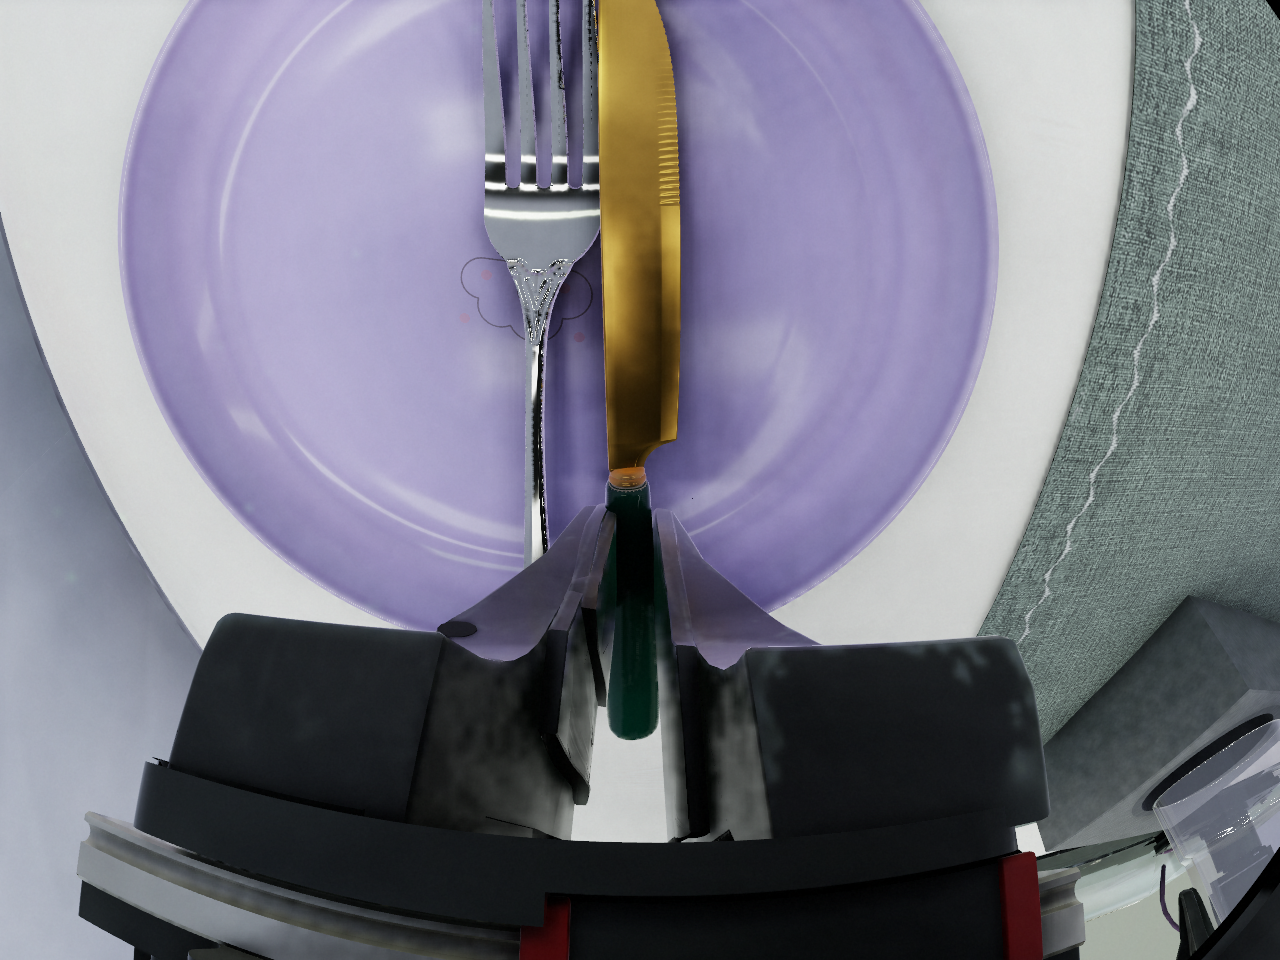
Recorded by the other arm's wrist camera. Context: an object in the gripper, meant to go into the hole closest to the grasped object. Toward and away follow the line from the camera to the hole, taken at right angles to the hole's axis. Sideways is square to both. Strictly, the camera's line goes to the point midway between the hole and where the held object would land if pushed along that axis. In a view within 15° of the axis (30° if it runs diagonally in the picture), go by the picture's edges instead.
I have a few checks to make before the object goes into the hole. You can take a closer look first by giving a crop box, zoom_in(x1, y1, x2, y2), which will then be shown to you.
zoom_in(1050, 610, 1270, 830)
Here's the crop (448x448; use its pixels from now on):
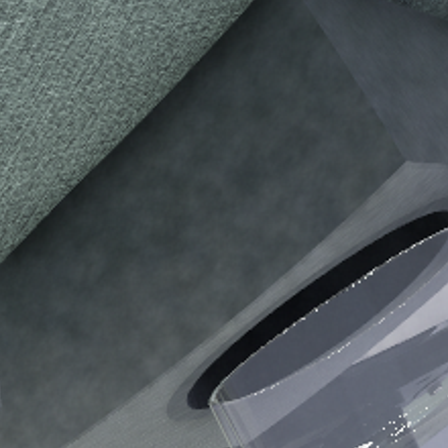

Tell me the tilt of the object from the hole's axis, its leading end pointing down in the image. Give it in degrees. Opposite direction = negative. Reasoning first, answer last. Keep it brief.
Leading end at (345, 319)
30 mm back along its center line: (387, 420)
If it were straight, that would be at (390, 417)
The difference has a component of 4.2 px down in the image
At about 4.05 px/mm, that's 4.2 / 4.05 = 1.0 mm
Its back end leans asin(1.0 / 30) = 2° that way, so its leading end points up in the image
Answer: -2

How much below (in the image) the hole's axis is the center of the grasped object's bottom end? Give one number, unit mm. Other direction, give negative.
-4.5

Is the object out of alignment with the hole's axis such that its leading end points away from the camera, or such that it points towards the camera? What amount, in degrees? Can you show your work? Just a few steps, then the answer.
If it were straight, the object would be seen about 78° from end-on
It's seen about 81° from end-on
Its back end leans 81 - 78 = 3° away from the camera, so its leading end points towards the camera
Answer: Towards, 3 deg

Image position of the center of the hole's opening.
(324, 317)

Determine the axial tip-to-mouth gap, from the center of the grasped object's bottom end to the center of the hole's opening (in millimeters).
3.4 mm

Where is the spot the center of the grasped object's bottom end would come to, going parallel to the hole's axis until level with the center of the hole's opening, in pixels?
(339, 308)
